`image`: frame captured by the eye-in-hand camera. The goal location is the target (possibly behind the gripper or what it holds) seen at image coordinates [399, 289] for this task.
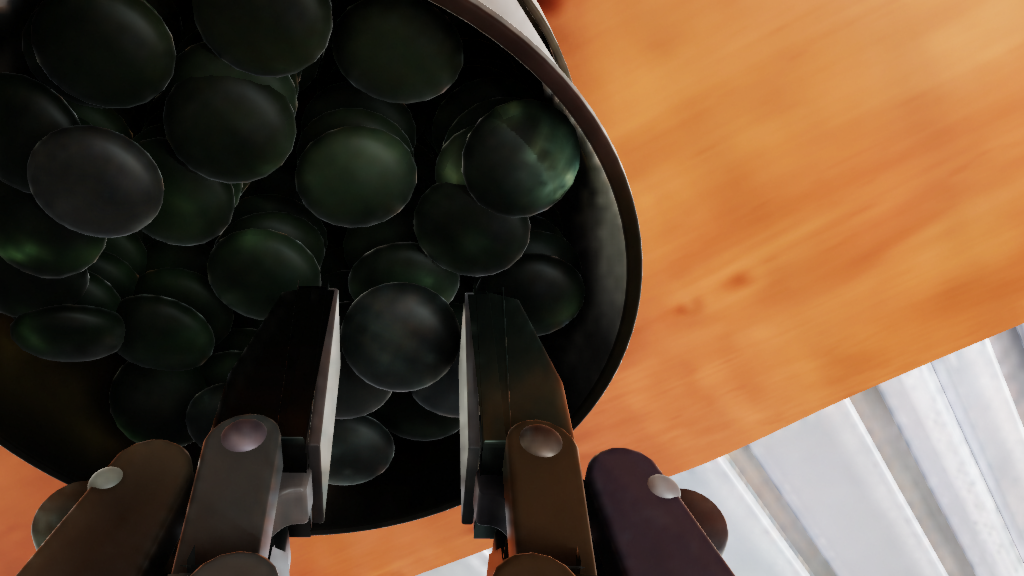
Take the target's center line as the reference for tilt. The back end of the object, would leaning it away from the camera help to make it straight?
Yes
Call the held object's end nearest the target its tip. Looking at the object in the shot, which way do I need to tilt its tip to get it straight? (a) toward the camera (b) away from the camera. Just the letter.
a
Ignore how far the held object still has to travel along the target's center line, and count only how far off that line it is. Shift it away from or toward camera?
Toward
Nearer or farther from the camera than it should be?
farther
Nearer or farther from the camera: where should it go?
nearer
